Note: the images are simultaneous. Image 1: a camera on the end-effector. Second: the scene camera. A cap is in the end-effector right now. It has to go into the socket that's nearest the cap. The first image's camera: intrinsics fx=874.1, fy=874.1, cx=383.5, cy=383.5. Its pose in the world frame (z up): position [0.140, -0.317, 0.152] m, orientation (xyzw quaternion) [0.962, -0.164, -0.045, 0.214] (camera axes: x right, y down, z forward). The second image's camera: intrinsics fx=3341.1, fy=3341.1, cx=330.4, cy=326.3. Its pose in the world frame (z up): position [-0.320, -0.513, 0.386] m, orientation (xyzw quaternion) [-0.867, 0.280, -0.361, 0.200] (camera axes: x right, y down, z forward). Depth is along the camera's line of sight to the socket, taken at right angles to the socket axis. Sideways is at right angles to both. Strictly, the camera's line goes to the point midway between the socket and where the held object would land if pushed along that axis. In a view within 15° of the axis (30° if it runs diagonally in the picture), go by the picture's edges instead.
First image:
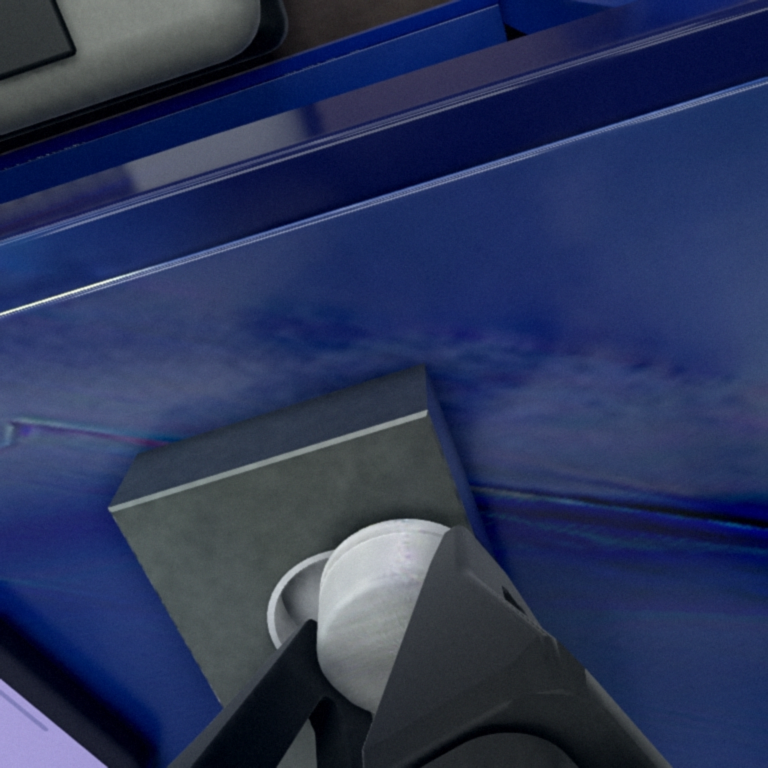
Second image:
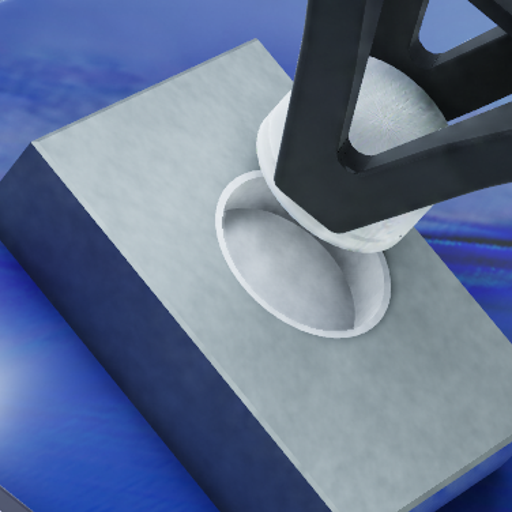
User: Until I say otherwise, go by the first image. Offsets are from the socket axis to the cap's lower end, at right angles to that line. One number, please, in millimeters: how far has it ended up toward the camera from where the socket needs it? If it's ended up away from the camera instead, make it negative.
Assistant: +12 mm
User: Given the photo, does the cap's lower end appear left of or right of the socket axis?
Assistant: Right
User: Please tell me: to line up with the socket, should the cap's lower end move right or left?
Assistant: Left
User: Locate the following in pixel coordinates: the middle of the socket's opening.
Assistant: x=356, y=621
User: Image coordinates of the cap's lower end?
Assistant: x=405, y=590
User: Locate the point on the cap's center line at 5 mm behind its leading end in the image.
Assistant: x=406, y=608
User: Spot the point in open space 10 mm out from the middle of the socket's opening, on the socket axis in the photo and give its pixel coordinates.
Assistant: x=354, y=658
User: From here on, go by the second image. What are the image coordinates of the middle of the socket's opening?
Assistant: x=304, y=252
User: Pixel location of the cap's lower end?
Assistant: x=333, y=177
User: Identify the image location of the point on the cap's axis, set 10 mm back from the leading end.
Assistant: x=365, y=143
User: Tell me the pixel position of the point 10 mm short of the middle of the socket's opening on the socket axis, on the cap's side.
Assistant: x=334, y=218
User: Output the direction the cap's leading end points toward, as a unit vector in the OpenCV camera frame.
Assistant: [-0.54, 0.55, 0.64]
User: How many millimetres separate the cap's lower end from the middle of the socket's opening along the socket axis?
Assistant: 5 mm
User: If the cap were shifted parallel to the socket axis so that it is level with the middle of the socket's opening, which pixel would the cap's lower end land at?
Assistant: x=319, y=194
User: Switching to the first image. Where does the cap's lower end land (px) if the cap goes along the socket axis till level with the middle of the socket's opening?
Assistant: x=405, y=573
